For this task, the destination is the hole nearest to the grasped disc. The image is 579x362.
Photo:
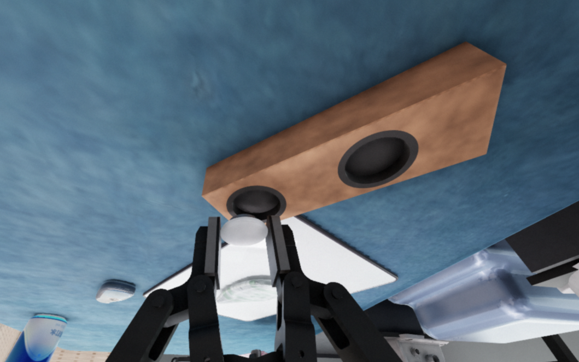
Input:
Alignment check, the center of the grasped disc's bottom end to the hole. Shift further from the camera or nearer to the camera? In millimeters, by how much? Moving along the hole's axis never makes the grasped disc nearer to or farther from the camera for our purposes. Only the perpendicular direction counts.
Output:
0 mm
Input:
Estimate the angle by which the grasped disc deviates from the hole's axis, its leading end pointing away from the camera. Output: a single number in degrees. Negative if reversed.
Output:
-1
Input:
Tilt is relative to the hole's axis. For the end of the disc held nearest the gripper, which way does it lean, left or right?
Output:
right
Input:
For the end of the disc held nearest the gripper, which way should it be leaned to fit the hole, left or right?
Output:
left
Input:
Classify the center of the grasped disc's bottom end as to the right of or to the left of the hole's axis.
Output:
left
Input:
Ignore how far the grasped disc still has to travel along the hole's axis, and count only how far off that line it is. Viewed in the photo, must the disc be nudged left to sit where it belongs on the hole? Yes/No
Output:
No
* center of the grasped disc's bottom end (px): [243, 222]
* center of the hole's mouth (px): [256, 206]
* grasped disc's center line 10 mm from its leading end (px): [244, 236]
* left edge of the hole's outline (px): [232, 206]
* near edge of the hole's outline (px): [256, 189]
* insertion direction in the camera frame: [0.01, -0.77, 0.64]
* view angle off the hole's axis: 51°
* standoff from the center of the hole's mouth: 14 mm
